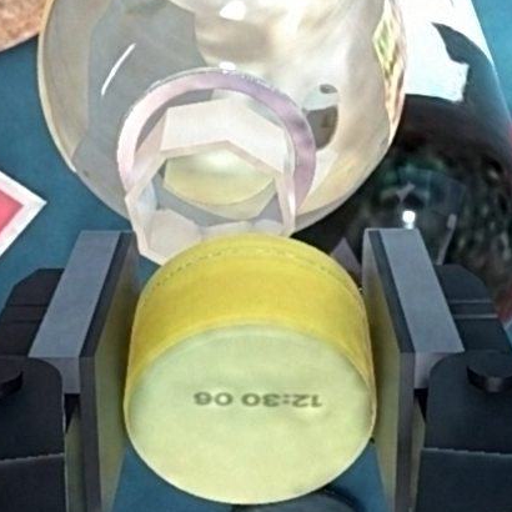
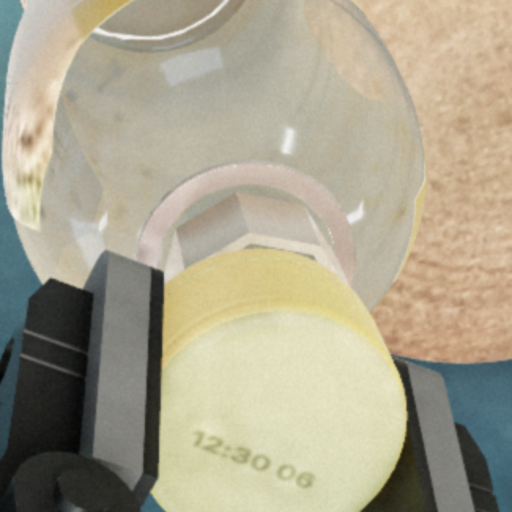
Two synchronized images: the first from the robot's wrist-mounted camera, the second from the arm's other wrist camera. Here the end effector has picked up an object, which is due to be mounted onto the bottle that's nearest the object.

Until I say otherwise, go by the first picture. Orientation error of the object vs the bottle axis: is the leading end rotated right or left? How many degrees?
1° left
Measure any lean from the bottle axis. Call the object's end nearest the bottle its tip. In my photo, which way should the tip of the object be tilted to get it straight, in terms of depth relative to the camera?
Away from the camera
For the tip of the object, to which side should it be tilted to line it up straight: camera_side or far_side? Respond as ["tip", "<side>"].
["tip", "far_side"]
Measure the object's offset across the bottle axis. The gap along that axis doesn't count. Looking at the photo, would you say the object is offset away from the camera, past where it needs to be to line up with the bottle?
Yes
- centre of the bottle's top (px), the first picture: (210, 214)
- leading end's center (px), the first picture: (251, 325)
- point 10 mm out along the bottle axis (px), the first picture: (207, 253)
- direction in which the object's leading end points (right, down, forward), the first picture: [-0.05, -0.51, 0.86]
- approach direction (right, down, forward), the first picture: [-0.03, -0.47, 0.88]
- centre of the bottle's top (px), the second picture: (262, 319)
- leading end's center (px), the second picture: (251, 367)
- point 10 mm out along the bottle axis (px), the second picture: (273, 354)
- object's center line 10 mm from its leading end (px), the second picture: (264, 406)
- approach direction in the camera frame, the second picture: [-0.18, -0.51, 0.84]
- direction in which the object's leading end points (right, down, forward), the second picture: [-0.19, -0.47, 0.86]
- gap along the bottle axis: 22.5 mm
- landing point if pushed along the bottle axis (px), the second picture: (227, 285)
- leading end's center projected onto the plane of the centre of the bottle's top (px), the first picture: (254, 230)
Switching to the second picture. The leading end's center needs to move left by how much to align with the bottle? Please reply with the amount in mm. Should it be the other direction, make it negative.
-3.0
